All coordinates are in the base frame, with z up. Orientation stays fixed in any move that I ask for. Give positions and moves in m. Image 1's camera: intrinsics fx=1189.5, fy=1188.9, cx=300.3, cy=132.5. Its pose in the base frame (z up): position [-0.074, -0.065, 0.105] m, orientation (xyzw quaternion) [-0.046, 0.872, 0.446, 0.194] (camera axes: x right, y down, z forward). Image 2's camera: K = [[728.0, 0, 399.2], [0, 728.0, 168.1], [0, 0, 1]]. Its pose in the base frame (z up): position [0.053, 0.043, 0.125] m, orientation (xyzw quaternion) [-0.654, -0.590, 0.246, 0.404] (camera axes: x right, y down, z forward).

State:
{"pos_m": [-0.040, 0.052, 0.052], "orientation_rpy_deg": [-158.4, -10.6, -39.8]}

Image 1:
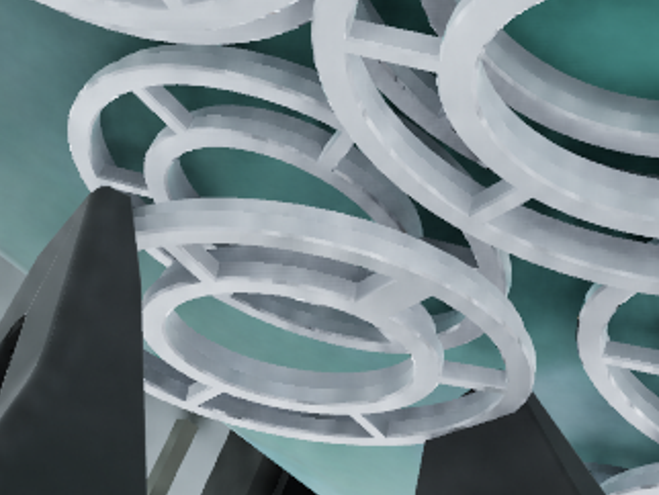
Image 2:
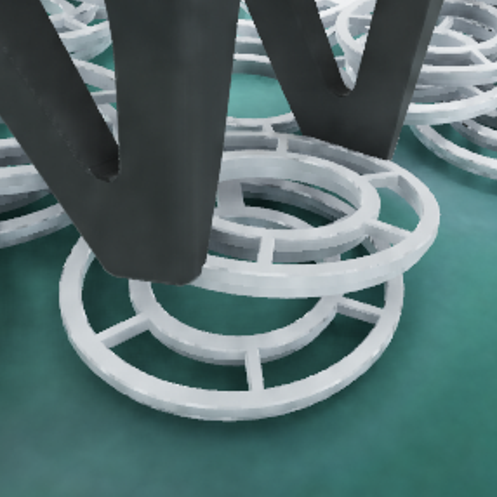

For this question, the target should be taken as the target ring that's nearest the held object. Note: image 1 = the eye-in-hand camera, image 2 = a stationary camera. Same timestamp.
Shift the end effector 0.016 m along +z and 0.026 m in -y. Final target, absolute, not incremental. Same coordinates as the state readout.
[-0.040, 0.026, 0.068]
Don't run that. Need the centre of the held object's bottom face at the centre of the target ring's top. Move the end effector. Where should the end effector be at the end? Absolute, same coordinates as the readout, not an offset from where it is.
[-0.035, 0.047, 0.044]
